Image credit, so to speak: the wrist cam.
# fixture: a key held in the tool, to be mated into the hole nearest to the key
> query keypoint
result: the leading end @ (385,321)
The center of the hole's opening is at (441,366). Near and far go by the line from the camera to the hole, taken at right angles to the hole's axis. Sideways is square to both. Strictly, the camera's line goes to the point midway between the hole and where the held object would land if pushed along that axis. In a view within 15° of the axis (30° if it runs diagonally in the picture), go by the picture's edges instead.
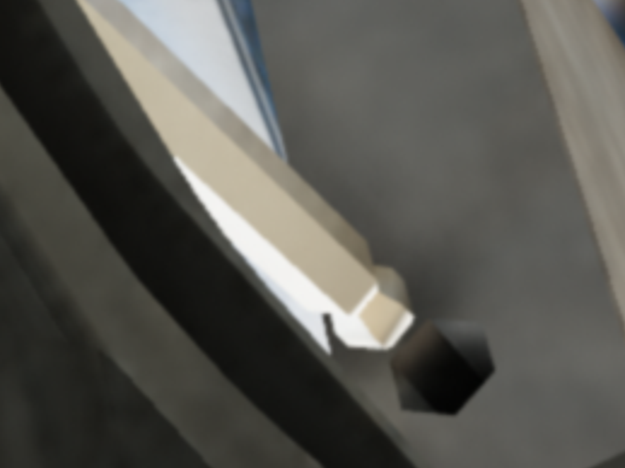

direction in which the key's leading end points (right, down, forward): [0.44, 0.54, 0.72]
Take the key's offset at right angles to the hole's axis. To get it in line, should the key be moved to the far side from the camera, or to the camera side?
To the camera side, 4.5 mm.
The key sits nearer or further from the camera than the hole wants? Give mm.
Further, 4.5 mm.
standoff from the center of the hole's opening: 1.3 mm
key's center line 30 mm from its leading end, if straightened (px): (172,85)
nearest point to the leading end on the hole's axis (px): (433,357)
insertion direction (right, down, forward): [0.44, 0.60, 0.67]
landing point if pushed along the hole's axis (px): (393,330)
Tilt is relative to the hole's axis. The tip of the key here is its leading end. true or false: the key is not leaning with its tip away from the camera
false
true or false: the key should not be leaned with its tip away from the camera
true
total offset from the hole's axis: 4.6 mm
